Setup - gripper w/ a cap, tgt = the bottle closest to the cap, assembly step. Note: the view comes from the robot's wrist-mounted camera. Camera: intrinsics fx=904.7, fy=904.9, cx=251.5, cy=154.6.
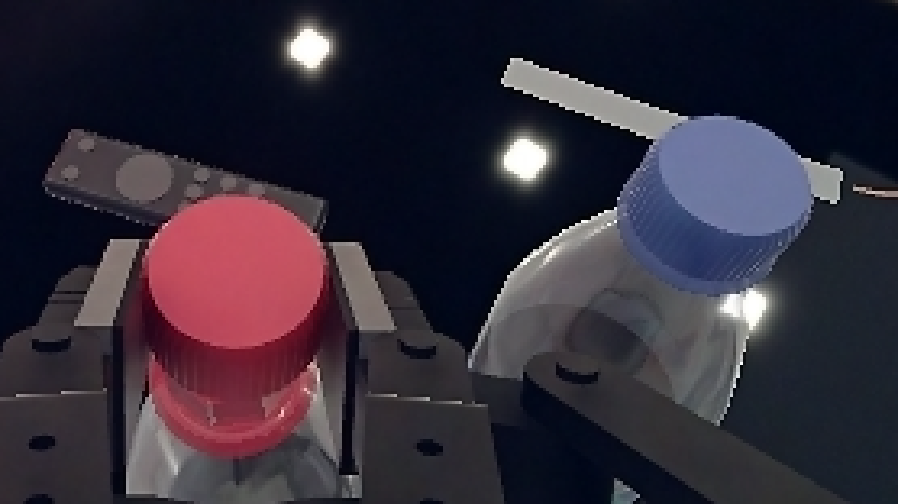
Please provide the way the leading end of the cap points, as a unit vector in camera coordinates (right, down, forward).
[-0.02, 0.61, 0.79]
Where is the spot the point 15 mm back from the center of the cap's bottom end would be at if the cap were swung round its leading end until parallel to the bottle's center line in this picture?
[228, 276]
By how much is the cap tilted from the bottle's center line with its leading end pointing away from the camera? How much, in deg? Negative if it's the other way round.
-3
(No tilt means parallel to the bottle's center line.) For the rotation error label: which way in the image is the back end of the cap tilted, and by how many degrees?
Right, 5°
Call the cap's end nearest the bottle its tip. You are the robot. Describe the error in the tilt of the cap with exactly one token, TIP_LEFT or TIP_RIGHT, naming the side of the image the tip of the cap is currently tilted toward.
TIP_LEFT
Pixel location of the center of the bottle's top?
[226, 336]
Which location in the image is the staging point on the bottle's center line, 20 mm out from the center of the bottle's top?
[217, 285]
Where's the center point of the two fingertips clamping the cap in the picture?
[234, 309]
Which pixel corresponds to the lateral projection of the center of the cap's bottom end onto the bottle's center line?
[223, 320]
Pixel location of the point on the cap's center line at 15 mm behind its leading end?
[235, 270]
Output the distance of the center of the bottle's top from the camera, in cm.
16.1 cm
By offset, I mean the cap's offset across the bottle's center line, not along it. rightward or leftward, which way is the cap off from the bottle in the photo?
rightward
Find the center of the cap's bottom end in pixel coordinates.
[234, 316]
